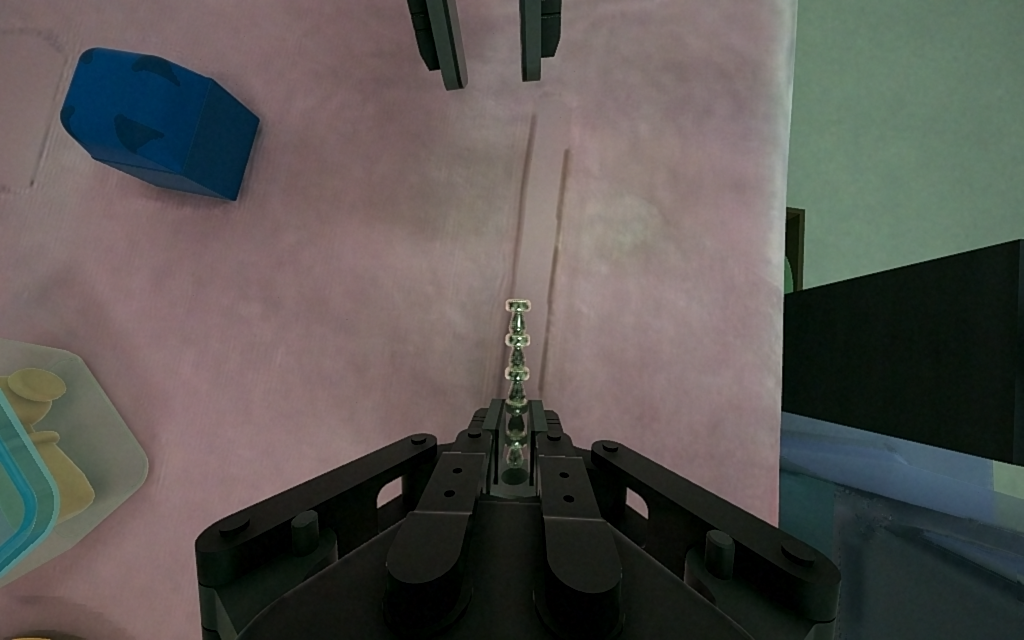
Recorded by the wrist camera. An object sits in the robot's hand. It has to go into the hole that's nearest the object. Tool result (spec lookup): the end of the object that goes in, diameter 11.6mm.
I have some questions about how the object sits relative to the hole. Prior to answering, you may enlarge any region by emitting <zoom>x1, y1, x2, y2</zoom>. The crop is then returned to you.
<zoom>430, 390, 550, 510</zoom>
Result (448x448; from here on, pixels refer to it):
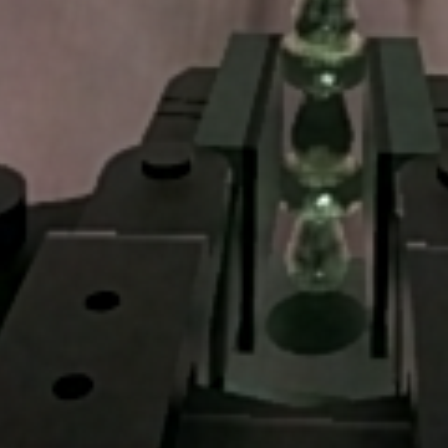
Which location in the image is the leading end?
(316, 280)
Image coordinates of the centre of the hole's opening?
(316, 321)
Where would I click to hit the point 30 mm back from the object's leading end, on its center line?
(321, 60)
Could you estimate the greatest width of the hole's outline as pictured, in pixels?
103 px
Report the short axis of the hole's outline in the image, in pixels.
66 px
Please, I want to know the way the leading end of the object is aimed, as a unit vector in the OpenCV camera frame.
[-0.02, 0.99, 0.10]
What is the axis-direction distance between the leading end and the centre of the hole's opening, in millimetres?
2.2 mm
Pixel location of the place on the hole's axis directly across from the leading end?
(315, 305)
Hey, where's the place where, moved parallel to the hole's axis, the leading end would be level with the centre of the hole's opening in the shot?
(318, 296)
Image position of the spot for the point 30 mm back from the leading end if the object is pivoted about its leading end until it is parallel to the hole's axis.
(299, 65)
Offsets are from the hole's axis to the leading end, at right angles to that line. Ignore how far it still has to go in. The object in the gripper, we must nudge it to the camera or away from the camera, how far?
To the camera, 5.0 mm.
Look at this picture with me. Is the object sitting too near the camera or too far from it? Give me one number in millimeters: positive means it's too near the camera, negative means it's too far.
-5.0 mm
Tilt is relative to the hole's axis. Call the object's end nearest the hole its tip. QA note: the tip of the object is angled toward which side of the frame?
Left
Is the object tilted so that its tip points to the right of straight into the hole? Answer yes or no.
no
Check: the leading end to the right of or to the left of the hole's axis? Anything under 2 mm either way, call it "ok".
ok
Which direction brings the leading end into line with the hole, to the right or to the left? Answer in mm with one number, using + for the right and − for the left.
-0.5
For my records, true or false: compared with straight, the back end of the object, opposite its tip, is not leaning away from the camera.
False
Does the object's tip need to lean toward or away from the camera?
It needs to lean away from the camera.
